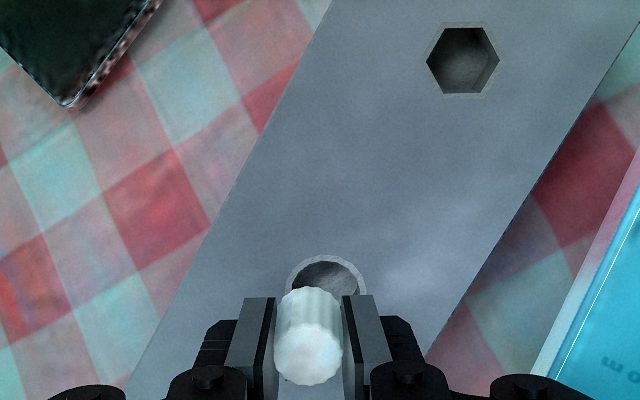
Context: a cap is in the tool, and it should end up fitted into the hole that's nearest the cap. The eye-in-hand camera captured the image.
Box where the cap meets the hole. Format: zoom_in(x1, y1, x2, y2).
zoom_in(230, 210, 420, 400)
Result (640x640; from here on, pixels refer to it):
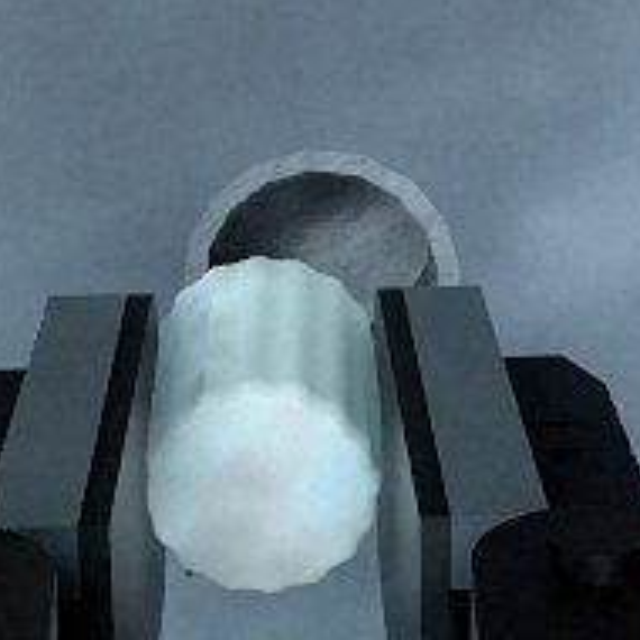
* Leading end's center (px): [266, 353]
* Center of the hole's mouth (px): [321, 281]
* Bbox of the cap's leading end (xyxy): [155, 251, 377, 452]
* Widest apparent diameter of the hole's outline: 234 px
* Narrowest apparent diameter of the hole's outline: 216 px
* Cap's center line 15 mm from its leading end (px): [263, 464]
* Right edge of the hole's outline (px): [438, 286]
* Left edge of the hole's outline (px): [203, 276]
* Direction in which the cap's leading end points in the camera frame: [0.00, -0.30, 0.95]
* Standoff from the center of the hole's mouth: 14 mm
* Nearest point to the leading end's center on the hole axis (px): [320, 358]
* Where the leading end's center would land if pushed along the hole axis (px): [271, 277]

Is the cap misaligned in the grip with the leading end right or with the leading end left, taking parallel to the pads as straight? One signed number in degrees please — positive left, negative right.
-1

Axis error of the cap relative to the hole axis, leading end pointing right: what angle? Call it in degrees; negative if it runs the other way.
-1

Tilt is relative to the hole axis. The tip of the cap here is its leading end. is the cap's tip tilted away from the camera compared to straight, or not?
no

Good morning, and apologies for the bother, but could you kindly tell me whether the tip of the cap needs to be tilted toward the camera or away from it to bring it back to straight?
Away

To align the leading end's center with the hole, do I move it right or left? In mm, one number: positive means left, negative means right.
-4

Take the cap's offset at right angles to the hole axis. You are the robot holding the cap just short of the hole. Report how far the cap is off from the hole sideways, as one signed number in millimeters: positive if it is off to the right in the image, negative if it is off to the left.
-4 mm

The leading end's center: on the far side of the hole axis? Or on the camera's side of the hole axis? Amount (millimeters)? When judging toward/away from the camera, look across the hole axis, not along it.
0 mm
